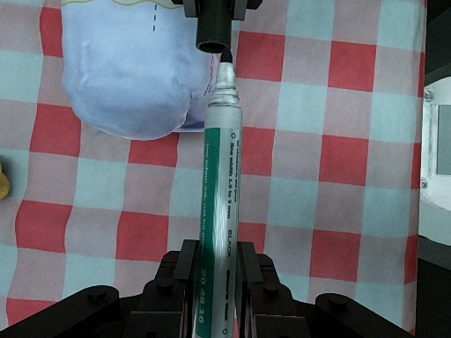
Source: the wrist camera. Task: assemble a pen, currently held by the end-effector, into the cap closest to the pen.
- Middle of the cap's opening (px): (213, 47)
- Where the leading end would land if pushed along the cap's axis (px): (227, 37)
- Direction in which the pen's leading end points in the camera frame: [0.04, -1.00, 0.04]
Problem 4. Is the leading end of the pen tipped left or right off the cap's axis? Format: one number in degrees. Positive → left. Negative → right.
1
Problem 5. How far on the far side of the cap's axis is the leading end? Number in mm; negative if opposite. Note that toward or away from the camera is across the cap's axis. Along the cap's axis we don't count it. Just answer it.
-13
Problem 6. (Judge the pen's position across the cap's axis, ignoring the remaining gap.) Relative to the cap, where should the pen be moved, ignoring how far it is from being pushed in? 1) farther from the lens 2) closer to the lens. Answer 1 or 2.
1
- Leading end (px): (227, 47)
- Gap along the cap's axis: 4 mm
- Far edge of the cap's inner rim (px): (213, 52)
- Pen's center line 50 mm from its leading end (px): (221, 165)
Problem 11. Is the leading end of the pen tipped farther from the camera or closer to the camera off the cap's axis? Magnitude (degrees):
Farther, 1 degree
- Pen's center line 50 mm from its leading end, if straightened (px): (220, 165)
